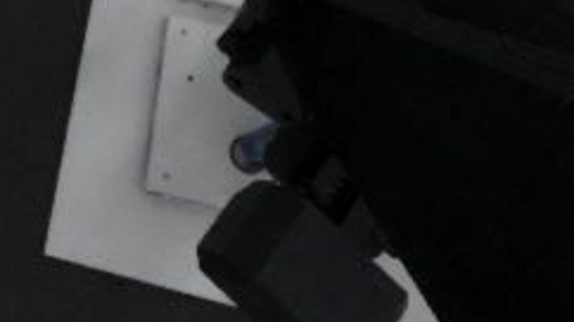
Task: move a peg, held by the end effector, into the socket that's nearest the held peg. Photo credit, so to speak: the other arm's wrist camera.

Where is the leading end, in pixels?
[254, 146]

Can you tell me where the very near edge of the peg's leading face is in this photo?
[241, 150]

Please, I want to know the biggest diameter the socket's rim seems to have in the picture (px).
33

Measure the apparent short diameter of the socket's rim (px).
27

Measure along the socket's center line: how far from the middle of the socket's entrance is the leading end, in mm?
Unclear at this size: roughly 0 to 25 mm. A closer look would settle it.

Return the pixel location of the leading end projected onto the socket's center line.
[252, 153]

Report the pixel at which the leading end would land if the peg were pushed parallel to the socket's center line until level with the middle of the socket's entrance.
[250, 147]

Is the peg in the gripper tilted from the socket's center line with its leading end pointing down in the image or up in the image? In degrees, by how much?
Unclear from this view: somewhere between 19 degrees up and 29 degrees down. I'd look again from closer, or from another side.

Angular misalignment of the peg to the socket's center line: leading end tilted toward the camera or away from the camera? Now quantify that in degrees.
Can't tell exactly from this view: probably between 32 degrees toward and 16 degrees away. A closer look or another angle would help.

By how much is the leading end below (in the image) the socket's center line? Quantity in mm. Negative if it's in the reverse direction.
-3.3
